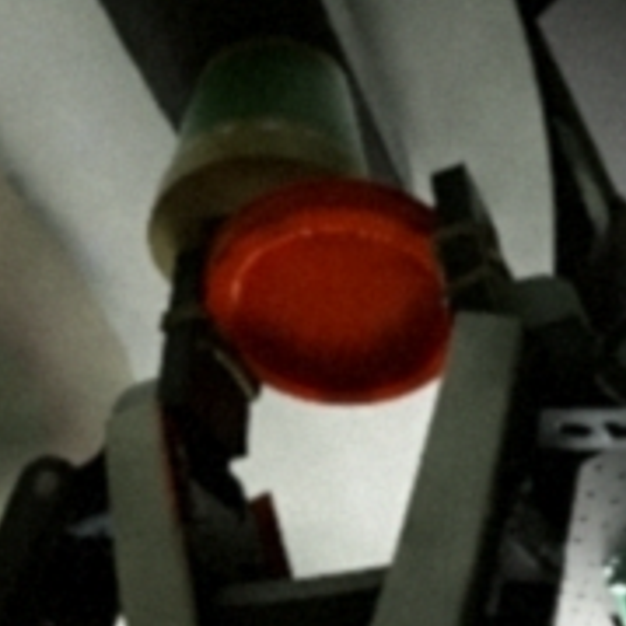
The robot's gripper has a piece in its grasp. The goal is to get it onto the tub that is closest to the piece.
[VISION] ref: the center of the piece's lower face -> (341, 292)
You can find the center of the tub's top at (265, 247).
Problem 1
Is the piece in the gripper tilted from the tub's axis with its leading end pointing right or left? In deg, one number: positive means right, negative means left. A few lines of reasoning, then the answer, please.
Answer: Leading end at (341, 292)
10 mm back along its center line: (338, 327)
If it were straight, that would be at (344, 333)
The difference has a component of 6.2 px left
At about 5.62 px/mm, that's 6.2 / 5.62 = 1.1 mm
Its rear end leans asin(1.1 / 10) = 6° that way, so its leading end points right
So: 6
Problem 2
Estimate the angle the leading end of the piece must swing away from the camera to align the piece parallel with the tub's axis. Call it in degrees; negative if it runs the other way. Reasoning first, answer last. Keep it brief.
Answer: Leading end at (341, 292)
10 mm back along its center line: (338, 327)
If it were straight, that would be at (344, 333)
The difference has a component of 5.2 px closer to the camera
At about 3.47 px/mm, that's 5.2 / 3.47 = 1.5 mm
Its rear end leans asin(1.5 / 10) = 9° that way, so its leading end points farther from the camera
So: -9
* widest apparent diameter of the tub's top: 237 px
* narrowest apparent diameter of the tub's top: 165 px
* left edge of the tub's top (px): (146, 245)
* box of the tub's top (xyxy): [147, 156, 383, 322]
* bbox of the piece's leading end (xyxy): [205, 176, 479, 387]
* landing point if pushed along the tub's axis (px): (339, 255)
